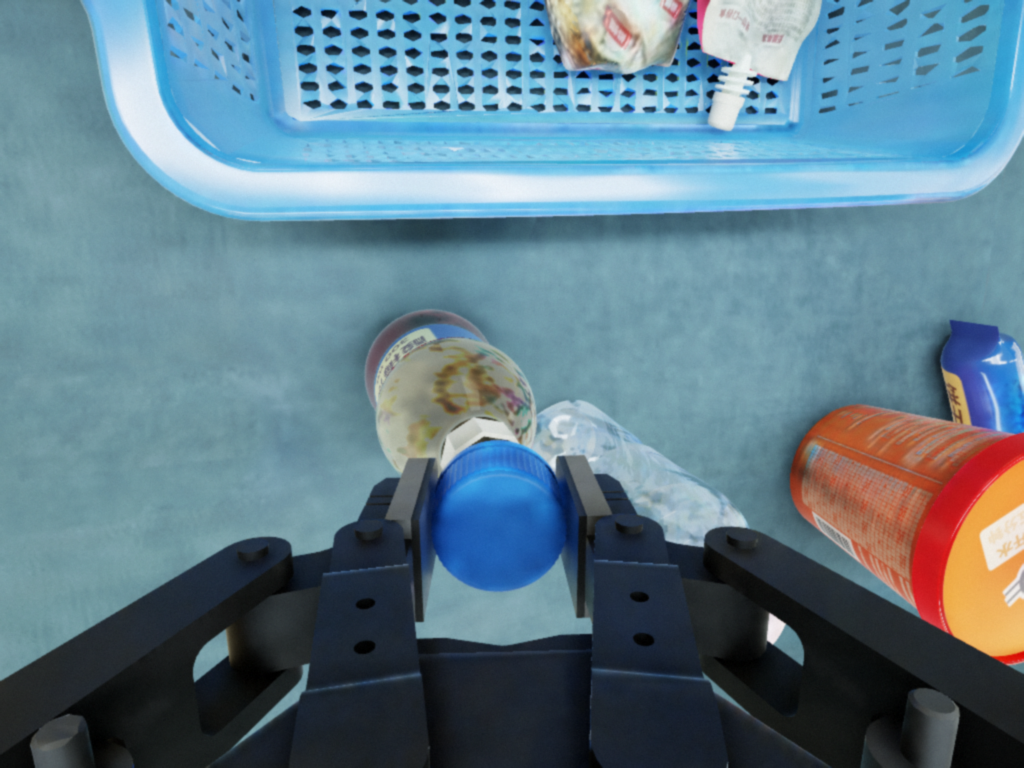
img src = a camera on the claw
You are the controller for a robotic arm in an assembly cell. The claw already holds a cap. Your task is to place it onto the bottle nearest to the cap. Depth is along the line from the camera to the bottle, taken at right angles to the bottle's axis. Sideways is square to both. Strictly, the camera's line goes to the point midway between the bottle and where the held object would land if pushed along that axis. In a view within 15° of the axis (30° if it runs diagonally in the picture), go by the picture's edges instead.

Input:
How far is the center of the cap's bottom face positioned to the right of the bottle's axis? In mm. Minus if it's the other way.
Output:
-2.0
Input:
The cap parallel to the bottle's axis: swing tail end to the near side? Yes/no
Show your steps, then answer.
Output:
Leading end at x=497, y=499
10 mm back along its center line: x=498, y=517
If it were straight, that would be at x=507, y=517
The difference has a component of 3.7 px to the near side
At about 3.91 px/mm, that's 3.7 / 3.91 = 0.9 mm
Its tail end leans asin(0.9 / 10) = 5° that way, so its leading end points to the far side
Answer: No
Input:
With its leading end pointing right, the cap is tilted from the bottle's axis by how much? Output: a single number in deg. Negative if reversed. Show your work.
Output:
Leading end at x=497, y=499
10 mm back along its center line: x=498, y=517
If it were straight, that would be at x=507, y=517
The difference has a component of 7.9 px left
At about 4.41 px/mm, that's 7.9 / 4.41 = 1.8 mm
Its tail end leans asin(1.8 / 10) = 10° that way, so its leading end points right
Answer: 10
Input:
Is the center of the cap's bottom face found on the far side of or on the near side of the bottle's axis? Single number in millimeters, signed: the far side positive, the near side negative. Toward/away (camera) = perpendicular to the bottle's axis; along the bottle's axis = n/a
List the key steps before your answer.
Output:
Leading end at x=497, y=499, bottle at x=489, y=471
Gap along the axis ≈ 30.7 mm
Pushed straight on, it lands at x=473, y=457
Its miss has a component of 20.8 px to the near side
Scale that way ≈ 3.16 px/mm
Offset = 20.8 / 3.16 = 6.6 mm
Answer: -6.6
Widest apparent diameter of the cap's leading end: 126 px
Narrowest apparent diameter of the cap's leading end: 116 px
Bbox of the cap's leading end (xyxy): [434, 439, 559, 556]
